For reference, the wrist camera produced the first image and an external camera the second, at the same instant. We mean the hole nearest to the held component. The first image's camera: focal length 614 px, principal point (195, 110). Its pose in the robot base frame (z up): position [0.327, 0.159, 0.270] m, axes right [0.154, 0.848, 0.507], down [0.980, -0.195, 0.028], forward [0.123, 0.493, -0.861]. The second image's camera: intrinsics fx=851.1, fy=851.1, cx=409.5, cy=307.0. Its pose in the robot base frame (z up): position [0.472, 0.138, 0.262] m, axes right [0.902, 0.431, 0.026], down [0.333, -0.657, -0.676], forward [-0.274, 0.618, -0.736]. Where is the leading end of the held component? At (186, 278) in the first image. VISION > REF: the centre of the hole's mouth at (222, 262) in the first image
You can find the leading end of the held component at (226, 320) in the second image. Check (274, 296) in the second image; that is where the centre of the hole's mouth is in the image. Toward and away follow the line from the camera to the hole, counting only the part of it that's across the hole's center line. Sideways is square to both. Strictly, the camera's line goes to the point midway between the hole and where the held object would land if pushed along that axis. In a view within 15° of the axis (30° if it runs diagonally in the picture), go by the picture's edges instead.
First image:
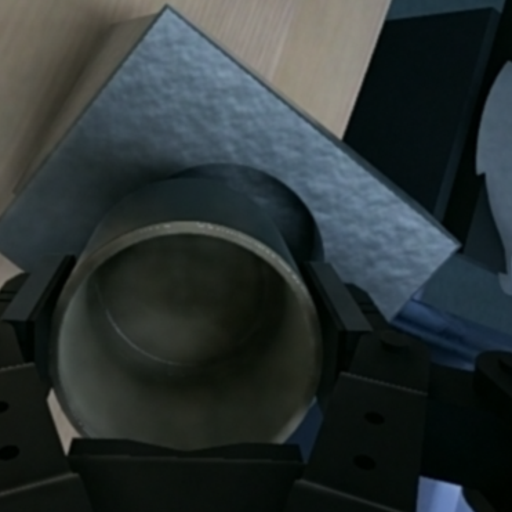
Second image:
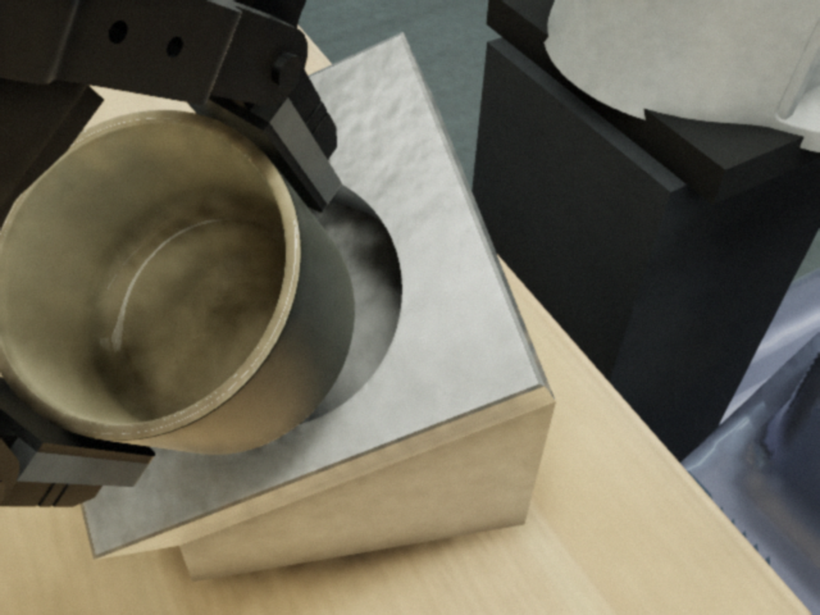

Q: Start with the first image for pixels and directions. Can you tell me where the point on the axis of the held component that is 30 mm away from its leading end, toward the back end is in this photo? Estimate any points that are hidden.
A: (185, 334)
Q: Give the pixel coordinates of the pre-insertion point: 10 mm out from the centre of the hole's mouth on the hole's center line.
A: (221, 276)
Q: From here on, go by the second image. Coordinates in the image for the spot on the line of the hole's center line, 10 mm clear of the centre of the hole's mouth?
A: (257, 286)
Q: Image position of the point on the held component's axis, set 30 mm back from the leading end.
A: (159, 280)
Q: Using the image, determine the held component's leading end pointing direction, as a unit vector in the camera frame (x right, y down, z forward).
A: [0.19, 0.24, 0.95]
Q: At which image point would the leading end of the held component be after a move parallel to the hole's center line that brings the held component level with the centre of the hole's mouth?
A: (252, 330)
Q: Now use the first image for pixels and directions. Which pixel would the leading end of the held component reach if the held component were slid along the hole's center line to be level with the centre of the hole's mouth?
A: (190, 260)
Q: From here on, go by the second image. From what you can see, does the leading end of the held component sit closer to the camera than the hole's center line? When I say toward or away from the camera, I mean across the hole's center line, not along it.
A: no
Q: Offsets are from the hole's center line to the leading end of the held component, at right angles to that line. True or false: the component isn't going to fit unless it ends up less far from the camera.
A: True
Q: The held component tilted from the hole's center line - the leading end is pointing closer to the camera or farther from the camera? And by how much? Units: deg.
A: 0°
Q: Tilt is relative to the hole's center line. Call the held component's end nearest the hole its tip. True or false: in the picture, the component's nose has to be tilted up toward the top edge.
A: True
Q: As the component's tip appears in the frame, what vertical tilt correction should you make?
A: Tip tilted up
